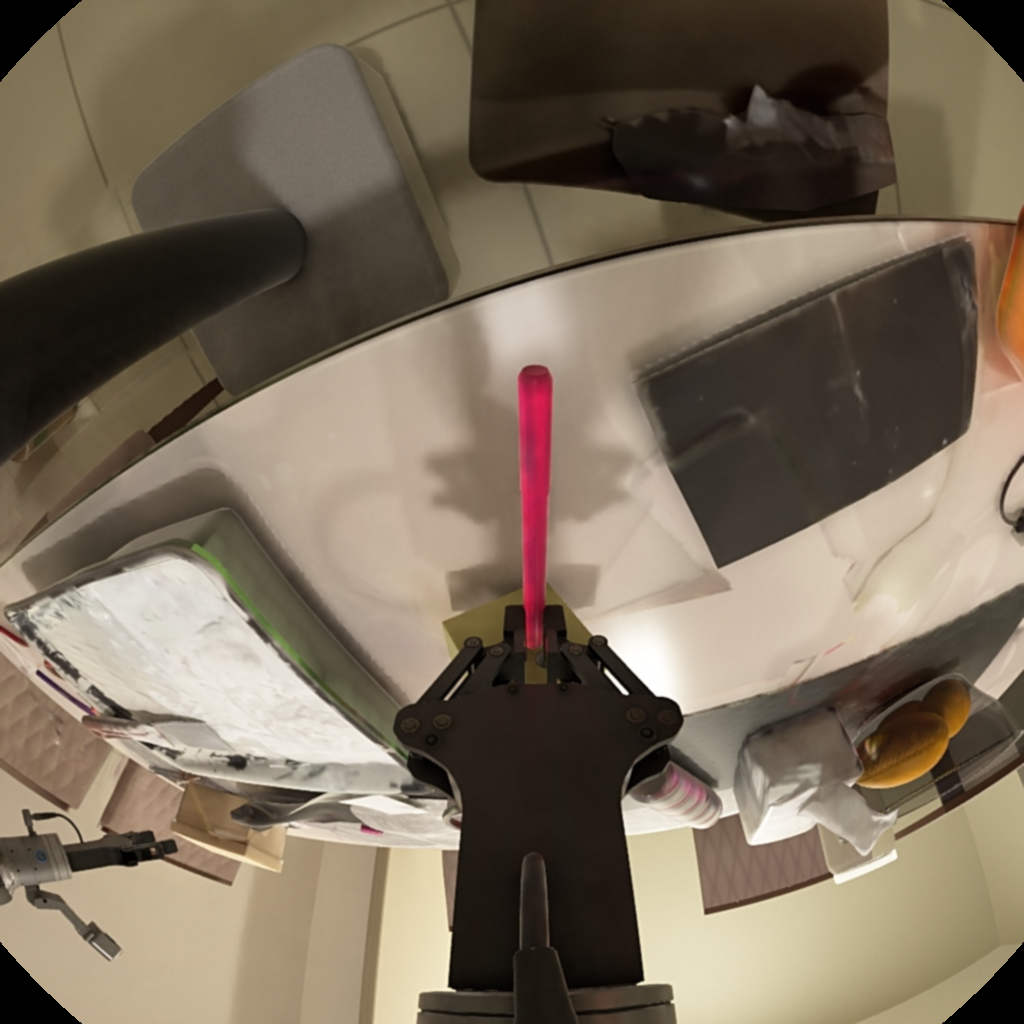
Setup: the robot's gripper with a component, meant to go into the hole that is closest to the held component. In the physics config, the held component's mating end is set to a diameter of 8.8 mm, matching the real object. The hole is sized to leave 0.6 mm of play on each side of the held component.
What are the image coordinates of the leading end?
(533, 643)
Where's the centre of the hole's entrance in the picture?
(546, 659)
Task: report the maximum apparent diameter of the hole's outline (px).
21 px
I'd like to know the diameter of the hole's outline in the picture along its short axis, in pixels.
17 px
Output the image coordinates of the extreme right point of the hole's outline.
(557, 659)
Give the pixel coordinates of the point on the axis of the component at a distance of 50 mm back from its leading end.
(534, 573)
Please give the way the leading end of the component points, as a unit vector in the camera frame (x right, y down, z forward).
[0.03, 0.74, 0.67]
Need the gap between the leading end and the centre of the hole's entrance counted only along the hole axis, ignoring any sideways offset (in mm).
8.3 mm
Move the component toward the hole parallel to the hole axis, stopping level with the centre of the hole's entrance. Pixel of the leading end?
(533, 653)
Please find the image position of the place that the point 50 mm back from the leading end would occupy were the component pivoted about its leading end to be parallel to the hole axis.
(534, 567)
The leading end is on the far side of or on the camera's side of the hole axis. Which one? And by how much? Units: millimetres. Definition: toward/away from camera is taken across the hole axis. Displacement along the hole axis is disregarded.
Far side, 3.2 mm
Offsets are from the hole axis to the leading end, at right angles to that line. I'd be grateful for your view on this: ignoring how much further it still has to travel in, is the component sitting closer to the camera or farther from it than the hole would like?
farther
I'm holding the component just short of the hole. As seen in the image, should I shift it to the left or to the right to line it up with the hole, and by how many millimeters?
To the right, 6.4 mm
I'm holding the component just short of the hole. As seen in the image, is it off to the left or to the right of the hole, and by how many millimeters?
To the left, 6.4 mm
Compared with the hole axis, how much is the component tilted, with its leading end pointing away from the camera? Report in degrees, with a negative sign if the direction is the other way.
3.8
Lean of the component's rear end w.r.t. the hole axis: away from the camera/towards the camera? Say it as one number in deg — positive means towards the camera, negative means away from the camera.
3.8
